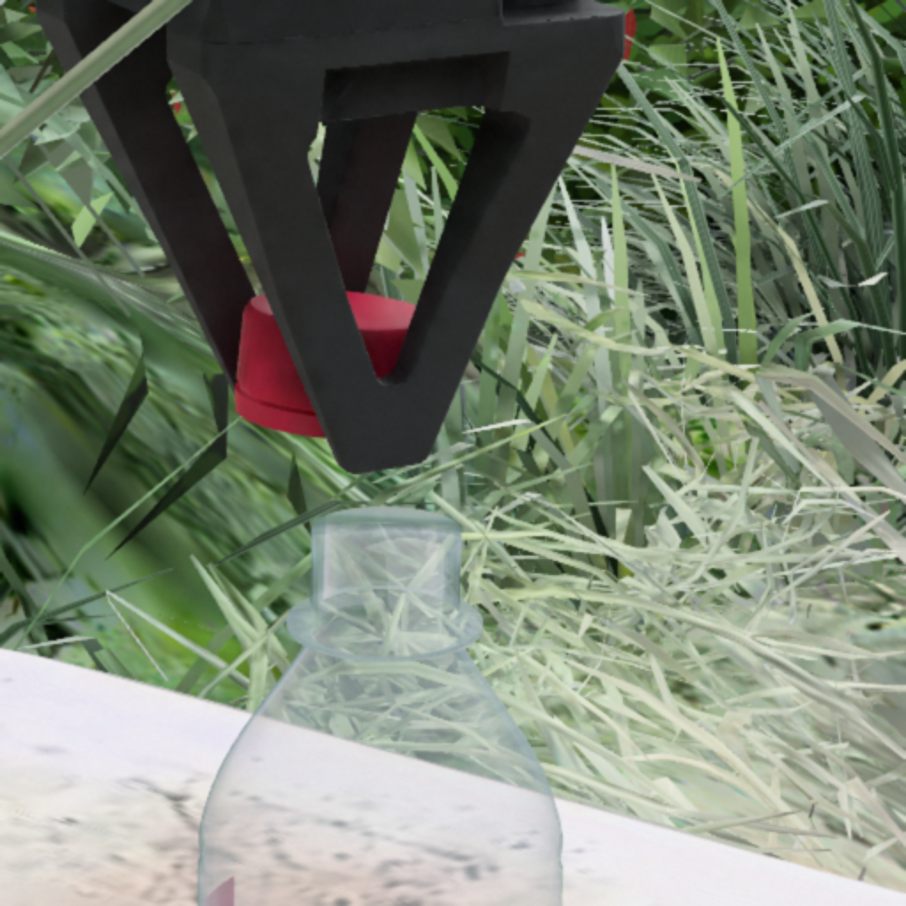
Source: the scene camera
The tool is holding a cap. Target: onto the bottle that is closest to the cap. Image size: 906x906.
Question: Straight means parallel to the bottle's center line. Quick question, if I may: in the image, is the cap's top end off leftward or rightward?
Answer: It is off 4.3° rightward.

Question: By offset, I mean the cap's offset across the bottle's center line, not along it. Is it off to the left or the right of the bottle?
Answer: left

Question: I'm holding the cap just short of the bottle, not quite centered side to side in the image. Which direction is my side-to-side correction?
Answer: Rightward.

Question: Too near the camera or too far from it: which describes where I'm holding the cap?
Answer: Too near the camera.

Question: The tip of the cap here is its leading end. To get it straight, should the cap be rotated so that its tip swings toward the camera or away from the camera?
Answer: Away from the camera

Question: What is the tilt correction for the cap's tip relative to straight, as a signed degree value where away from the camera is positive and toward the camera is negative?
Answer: +2.9°
